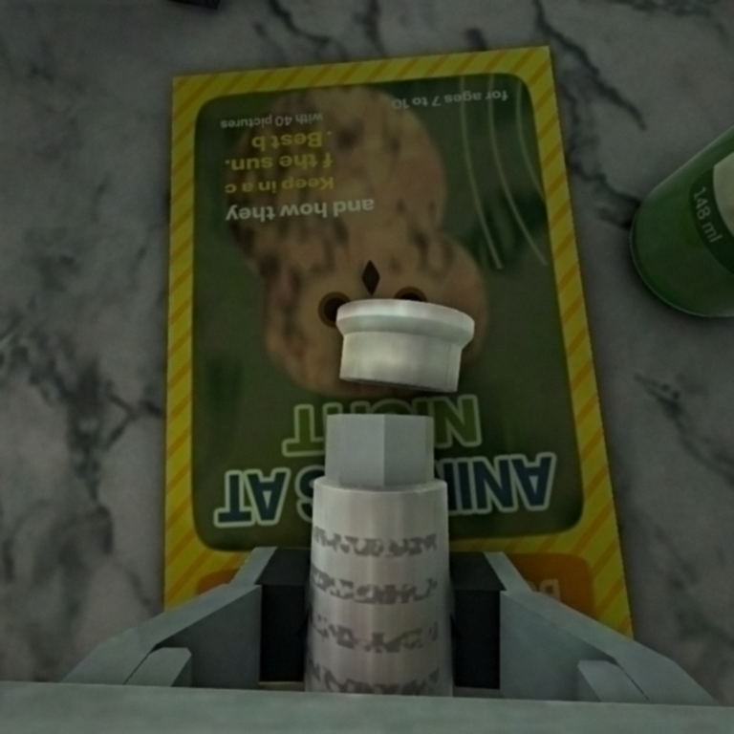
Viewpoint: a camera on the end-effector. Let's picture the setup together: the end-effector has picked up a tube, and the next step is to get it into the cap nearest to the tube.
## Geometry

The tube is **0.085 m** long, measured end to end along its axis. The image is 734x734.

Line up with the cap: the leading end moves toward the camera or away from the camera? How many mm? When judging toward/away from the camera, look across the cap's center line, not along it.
Hard to tell from this view: somewhere between 5.0 mm toward and 18.0 mm away. A closer look or another angle would help.

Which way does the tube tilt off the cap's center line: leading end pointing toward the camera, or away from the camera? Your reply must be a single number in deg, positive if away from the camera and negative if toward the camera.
+5

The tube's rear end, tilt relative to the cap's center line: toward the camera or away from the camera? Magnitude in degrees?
5° toward

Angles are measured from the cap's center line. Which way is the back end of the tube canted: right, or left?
It's canted right.

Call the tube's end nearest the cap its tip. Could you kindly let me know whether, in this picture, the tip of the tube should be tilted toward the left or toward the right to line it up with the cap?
The tip should be tilted toward the right.

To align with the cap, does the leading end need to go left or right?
Right

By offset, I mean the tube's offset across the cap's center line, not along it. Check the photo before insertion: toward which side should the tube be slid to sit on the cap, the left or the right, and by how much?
The right, 3.1 mm
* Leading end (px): (380, 415)
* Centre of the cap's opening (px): (397, 385)
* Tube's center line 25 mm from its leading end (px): (379, 534)
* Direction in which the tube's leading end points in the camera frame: [0.02, -0.98, 0.18]
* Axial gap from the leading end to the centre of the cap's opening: 7.6 mm
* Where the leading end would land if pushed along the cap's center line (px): (384, 382)
